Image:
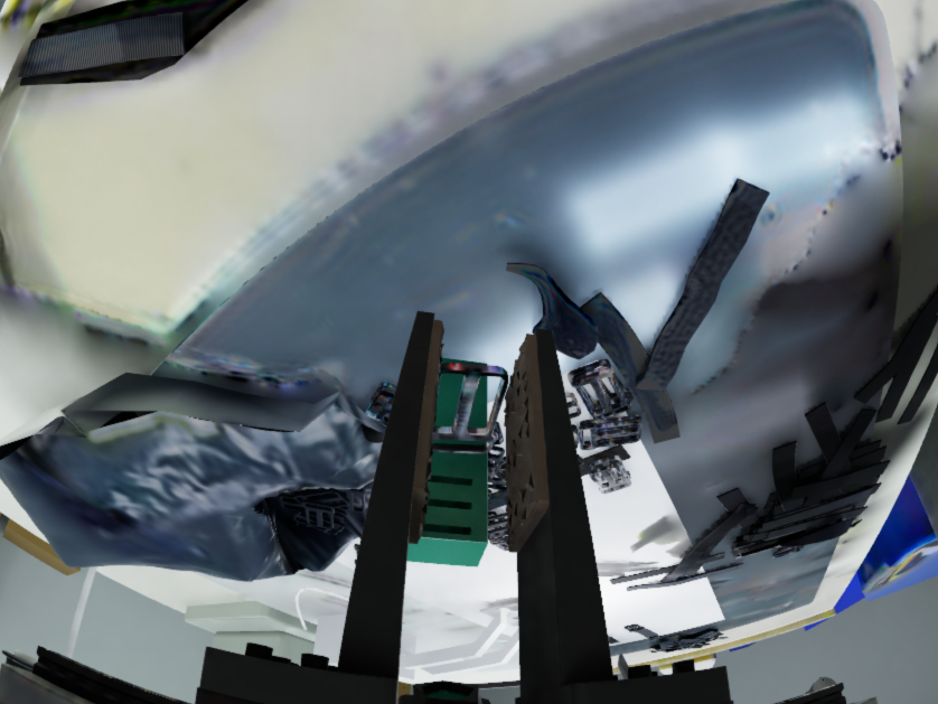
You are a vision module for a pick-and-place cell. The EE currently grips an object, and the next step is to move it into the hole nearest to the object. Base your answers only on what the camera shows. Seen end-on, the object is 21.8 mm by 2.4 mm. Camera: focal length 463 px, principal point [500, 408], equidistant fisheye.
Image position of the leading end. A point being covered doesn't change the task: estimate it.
[455, 450]

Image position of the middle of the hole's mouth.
[441, 503]

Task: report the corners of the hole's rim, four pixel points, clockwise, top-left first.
[411, 496], [472, 502], [472, 509], [411, 503]

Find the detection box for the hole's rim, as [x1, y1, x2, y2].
[411, 496, 472, 509]

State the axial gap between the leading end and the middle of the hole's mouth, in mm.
34 mm

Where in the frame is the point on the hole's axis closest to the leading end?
[452, 450]

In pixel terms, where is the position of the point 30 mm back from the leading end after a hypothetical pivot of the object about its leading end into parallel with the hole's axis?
[469, 383]

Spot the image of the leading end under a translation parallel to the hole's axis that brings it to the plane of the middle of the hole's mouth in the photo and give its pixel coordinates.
[444, 503]

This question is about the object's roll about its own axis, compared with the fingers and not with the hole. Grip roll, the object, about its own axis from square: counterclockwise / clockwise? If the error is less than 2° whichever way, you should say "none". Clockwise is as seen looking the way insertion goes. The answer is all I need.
Counterclockwise

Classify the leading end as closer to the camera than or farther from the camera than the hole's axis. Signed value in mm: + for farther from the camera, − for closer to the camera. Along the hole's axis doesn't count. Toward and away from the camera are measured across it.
0

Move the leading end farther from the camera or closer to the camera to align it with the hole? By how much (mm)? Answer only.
0 mm

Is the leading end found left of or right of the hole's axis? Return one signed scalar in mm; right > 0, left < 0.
+1

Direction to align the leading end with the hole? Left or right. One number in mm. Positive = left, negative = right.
+1

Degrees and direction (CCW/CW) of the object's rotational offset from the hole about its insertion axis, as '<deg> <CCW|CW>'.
5 CCW
